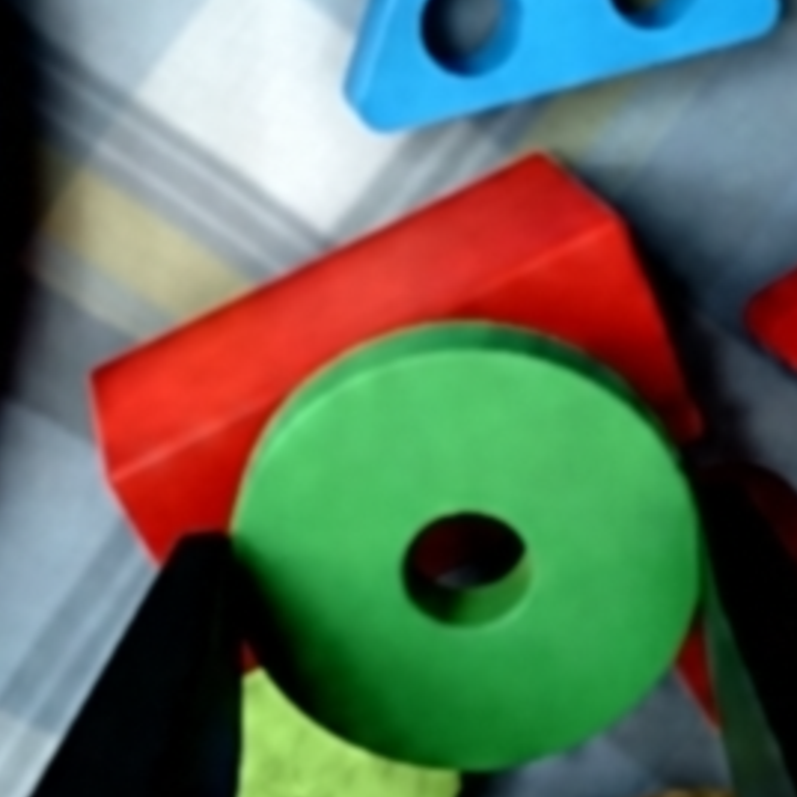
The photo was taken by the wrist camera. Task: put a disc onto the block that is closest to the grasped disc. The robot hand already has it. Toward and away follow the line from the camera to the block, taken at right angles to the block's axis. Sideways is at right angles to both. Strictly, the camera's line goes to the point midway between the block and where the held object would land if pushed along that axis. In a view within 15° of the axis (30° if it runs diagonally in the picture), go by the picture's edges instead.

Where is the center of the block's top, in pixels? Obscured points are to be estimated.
(423,456)
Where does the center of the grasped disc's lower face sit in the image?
(467,532)
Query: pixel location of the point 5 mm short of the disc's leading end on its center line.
(467,557)
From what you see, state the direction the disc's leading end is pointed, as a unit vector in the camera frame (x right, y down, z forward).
[-0.05, -0.32, 0.95]
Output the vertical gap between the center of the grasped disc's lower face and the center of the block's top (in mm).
17
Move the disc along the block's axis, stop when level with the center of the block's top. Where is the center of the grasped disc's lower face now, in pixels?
(425,458)
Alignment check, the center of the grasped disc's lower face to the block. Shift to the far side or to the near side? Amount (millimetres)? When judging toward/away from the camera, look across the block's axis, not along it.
0 mm
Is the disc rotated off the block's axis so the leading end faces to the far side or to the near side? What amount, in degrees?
8 degrees to the far side
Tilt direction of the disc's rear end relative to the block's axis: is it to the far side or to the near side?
near side
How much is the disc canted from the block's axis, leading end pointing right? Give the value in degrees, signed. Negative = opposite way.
13
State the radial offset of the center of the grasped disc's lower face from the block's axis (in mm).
0
